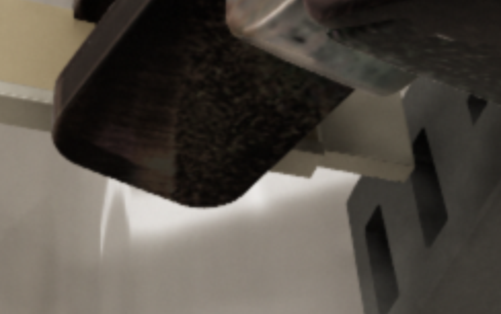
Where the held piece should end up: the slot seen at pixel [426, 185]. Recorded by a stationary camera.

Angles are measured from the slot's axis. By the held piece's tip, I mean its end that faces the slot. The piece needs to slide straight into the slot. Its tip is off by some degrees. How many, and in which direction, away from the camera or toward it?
2 degrees, away from the camera.

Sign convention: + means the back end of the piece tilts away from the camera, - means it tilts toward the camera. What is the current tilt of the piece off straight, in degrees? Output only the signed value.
-2

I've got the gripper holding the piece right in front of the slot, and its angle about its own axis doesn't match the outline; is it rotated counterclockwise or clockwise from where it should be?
It's rotated 4° clockwise from where it should be.

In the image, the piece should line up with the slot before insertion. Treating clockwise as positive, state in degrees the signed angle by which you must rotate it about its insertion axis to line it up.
-4°

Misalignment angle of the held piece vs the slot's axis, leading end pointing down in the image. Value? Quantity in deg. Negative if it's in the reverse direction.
-1

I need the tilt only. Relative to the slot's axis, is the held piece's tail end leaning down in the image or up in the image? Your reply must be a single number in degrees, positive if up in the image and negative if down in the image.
-1
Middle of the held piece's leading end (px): (403, 136)
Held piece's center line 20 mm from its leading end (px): (244, 105)
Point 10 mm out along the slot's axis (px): (349, 170)
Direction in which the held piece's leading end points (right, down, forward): [0.93, 0.13, 0.35]
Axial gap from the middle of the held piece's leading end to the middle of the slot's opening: 4 mm
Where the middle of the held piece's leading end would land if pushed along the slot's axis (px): (437, 143)
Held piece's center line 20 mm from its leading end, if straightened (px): (242, 103)
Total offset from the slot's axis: 5 mm
